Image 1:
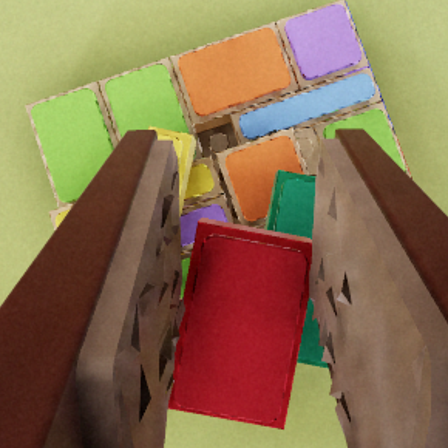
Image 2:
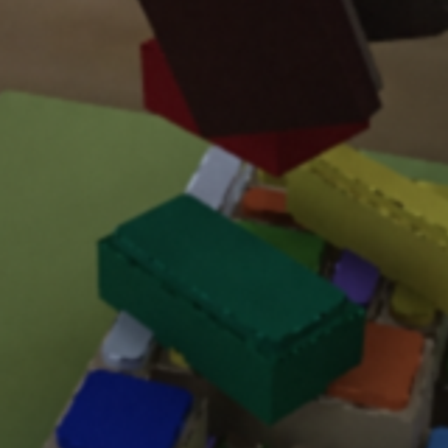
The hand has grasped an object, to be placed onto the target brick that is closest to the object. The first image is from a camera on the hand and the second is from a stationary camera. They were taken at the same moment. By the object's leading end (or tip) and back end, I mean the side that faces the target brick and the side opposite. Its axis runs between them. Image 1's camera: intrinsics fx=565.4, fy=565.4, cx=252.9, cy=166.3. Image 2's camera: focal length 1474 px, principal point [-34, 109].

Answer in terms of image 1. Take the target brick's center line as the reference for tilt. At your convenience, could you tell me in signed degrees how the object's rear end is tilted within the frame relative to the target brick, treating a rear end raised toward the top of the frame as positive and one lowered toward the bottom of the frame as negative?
-3°

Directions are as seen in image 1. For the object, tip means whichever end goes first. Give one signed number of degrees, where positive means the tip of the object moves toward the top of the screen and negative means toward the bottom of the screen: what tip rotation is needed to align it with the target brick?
-3

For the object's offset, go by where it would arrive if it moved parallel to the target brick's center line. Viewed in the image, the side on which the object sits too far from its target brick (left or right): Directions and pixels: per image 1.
Left

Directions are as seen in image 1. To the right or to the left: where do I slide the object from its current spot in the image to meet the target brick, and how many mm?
To the right, 12 mm

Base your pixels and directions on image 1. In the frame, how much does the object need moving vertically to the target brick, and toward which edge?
4 mm, toward the top edge

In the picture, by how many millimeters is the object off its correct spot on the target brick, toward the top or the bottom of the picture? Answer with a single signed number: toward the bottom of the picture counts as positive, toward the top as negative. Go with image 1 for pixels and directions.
+4 mm
